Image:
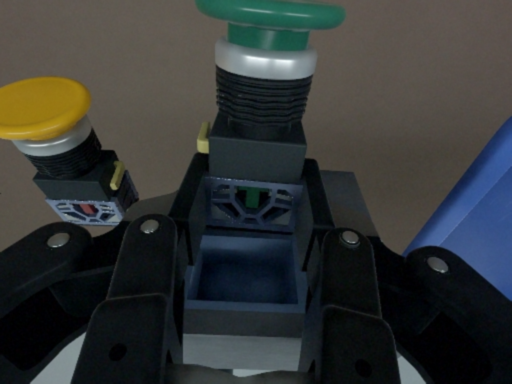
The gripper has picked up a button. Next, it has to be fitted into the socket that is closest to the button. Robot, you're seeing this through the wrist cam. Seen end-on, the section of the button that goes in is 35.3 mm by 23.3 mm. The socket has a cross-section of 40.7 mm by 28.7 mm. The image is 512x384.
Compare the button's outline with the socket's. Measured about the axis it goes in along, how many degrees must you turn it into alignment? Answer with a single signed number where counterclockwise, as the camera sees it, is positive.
+2 degrees
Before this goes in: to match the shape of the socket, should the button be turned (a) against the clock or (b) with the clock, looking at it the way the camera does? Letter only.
a
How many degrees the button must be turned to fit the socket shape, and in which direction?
2° counterclockwise
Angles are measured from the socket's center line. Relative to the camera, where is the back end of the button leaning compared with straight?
Away from the camera
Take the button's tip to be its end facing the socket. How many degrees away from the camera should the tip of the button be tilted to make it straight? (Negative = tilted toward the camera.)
7°
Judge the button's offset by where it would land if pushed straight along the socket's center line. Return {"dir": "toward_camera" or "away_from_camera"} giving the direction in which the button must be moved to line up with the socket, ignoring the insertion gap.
{"dir": "toward_camera"}
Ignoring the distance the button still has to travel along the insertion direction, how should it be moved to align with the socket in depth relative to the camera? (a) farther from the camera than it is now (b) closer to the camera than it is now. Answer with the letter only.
b
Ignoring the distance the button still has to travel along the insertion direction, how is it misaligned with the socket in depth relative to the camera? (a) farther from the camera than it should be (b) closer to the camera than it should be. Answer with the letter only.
a
